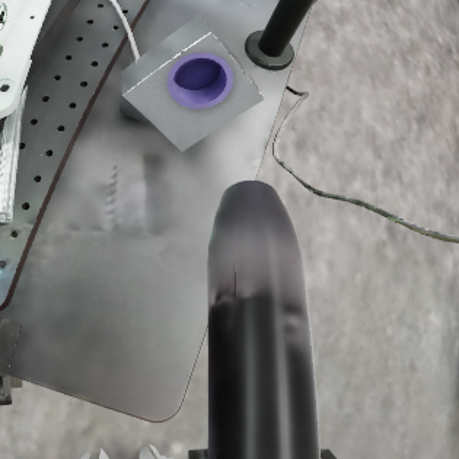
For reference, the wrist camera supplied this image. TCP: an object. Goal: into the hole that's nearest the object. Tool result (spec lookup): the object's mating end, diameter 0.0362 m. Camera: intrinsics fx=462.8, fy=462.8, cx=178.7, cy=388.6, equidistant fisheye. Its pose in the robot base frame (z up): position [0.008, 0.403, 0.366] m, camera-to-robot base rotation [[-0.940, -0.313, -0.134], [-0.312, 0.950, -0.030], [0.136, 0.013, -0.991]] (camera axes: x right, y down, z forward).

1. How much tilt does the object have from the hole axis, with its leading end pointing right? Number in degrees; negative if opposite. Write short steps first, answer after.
Leading end at [249, 196]
50 mm back along its center line: [256, 294]
If it were straight, that would be at [276, 280]
The difference has a component of 23.3 px left
At about 2.59 px/mm, that's 23.3 / 2.59 = 9.0 mm
Its rear end leans asin(9.0 / 50) = 10° that way, so its leading end points right
Final answer: 10

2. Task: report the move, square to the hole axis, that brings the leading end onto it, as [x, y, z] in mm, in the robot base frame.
[-3.7, 5.1, -11.1]

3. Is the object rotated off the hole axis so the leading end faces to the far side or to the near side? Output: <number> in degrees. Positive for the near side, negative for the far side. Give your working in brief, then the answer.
Leading end at [249, 196]
50 mm back along its center line: [256, 294]
If it were straight, that would be at [276, 280]
The difference has a component of 10.6 px to the far side
At about 1.59 px/mm, that's 10.6 / 1.59 = 6.7 mm
Its rear end leans asin(6.7 / 50) = 8° that way, so its leading end points to the near side
Final answer: 8

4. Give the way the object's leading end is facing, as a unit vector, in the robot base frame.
[0.25, -0.92, -0.30]

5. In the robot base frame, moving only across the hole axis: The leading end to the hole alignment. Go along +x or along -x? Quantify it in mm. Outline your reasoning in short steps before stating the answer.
Move right ≈ -3.9 mm, along [-0.77, -0.52, 0.37]
Move to the far side ≈ 12.1 mm, along [-0.56, 0.25, -0.79]
x: -3.9 × -0.77 + 12.1 × -0.56 = -3.8 mm
Final answer: 3.8 mm -x

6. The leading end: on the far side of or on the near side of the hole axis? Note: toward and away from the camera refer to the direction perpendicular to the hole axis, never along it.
Near side
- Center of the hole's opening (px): [200, 81]
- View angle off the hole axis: 26°
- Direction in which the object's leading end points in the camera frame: [0.02, -0.96, 0.29]
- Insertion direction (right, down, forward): [-0.11, -0.88, 0.46]
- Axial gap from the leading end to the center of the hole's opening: 152.5 mm
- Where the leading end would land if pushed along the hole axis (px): [200, 65]
